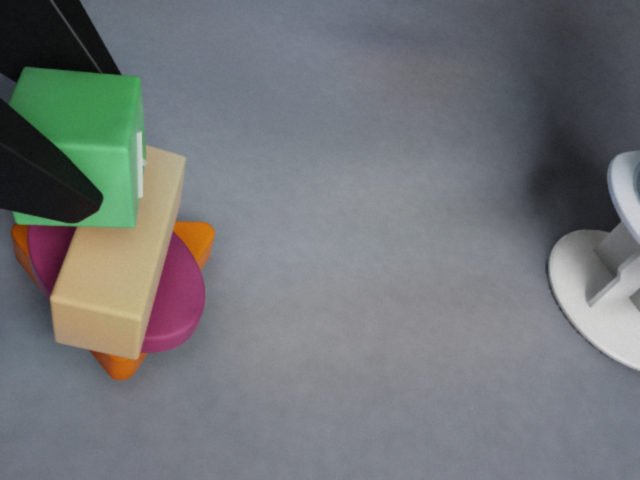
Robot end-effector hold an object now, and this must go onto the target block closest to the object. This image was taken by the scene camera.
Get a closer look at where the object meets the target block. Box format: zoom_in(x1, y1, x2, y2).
zoom_in(0, 40, 380, 420)
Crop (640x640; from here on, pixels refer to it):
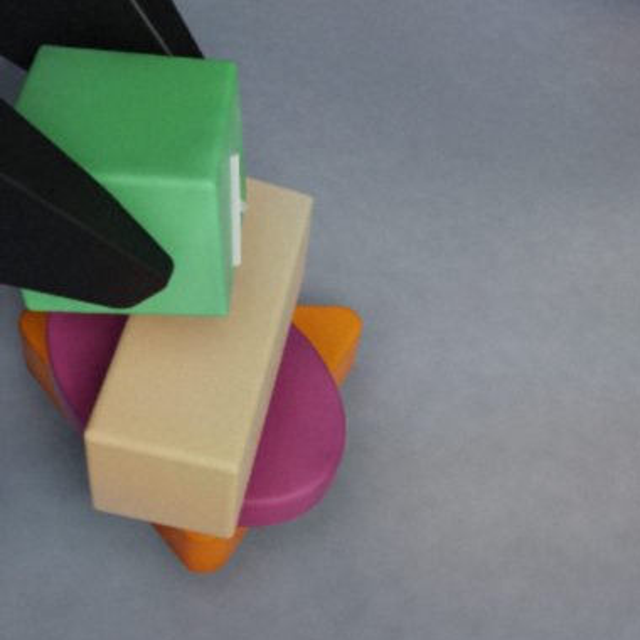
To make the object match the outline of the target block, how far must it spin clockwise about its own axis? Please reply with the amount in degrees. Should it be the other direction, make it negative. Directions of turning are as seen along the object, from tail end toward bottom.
6.8
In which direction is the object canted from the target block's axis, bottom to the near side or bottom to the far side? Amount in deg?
Near side, 4.8°
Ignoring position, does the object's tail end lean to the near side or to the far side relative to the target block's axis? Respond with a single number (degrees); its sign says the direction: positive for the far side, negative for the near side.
4.8
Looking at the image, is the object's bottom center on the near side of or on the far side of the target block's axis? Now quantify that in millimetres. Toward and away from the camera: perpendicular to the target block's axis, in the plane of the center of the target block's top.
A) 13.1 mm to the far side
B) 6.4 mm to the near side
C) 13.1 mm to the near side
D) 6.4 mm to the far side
D
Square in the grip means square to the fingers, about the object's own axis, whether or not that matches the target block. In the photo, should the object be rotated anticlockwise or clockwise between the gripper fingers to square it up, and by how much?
It should be rotated 8.3° clockwise between the fingers.
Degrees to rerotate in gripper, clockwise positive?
+8.3°
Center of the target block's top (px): (211, 296)
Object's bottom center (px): (145, 248)
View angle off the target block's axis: 39.7°
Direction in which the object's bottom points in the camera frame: [-0.15, 0.67, 0.73]
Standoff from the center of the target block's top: 3.7 mm
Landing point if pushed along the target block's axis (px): (145, 263)
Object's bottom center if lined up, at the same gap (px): (211, 281)
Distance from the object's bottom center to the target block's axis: 11.7 mm
